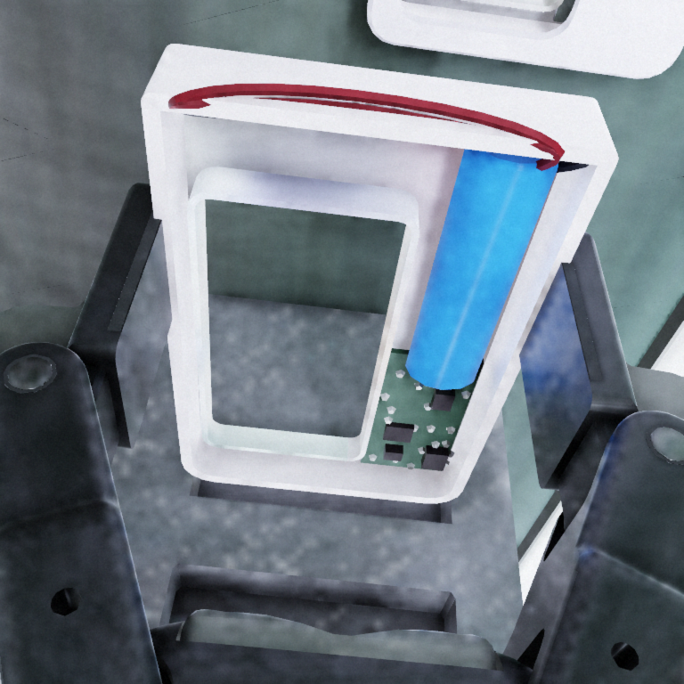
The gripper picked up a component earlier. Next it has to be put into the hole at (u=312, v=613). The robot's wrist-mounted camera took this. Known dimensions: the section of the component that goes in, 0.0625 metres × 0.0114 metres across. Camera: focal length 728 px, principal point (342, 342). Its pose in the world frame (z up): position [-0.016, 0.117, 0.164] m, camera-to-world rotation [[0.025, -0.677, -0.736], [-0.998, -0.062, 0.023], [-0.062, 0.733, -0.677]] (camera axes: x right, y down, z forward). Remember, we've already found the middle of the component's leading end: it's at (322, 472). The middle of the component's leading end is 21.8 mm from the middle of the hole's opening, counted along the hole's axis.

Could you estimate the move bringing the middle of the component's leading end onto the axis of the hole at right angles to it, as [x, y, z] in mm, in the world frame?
[-0.1, -1.4, 24.3]
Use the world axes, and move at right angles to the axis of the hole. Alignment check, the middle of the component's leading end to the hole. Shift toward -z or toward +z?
+z
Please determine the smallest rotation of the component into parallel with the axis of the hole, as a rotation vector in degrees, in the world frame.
[0, -1, 0]
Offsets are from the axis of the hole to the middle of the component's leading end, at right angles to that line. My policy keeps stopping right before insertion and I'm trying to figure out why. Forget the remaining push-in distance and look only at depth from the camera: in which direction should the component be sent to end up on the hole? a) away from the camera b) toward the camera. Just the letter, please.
b
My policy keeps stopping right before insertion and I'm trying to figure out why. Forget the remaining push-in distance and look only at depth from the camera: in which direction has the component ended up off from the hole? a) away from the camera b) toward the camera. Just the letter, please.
a
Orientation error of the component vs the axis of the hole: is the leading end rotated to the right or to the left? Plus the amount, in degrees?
left, 0.2°
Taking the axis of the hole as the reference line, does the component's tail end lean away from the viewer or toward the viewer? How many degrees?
away, 0.8°
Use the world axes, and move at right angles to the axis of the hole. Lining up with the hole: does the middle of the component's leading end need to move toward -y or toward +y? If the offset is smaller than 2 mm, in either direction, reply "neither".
neither
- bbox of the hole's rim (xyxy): [156, 562, 458, 665]
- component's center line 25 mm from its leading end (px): (332, 406)
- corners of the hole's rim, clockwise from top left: (173, 562), (455, 592), (458, 665), (156, 635)
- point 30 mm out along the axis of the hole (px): (323, 554)
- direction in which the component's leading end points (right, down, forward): [-0.11, 0.68, 0.73]
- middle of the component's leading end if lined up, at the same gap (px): (319, 571)
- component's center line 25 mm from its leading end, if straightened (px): (332, 408)
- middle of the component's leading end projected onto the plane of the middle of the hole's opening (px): (315, 518)
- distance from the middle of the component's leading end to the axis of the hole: 24.3 mm
